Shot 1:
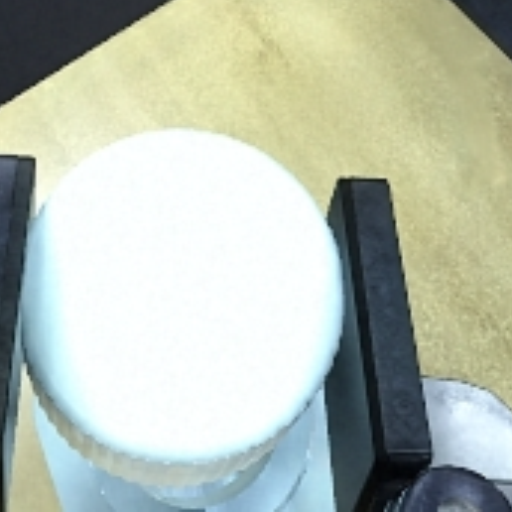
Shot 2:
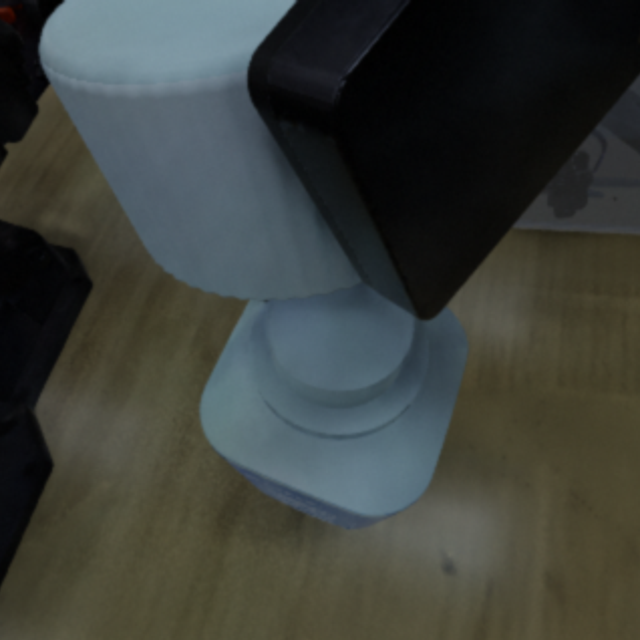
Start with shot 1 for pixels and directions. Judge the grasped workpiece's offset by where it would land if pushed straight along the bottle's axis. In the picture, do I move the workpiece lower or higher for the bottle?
Move it lower in the picture.
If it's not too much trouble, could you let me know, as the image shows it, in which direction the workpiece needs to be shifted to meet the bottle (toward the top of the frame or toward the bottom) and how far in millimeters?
Toward the bottom of the frame, 2.8 mm
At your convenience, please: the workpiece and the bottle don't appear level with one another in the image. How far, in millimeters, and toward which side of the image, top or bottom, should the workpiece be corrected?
Toward the bottom, 2.8 mm
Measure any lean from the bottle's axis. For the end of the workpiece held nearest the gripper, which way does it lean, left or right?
right
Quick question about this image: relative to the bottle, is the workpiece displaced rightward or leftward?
It's displaced rightward.
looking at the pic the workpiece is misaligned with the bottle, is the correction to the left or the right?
to the left
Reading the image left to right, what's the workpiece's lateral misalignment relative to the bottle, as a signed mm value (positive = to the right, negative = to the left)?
+4.9 mm
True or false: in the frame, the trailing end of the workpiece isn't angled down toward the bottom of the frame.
False
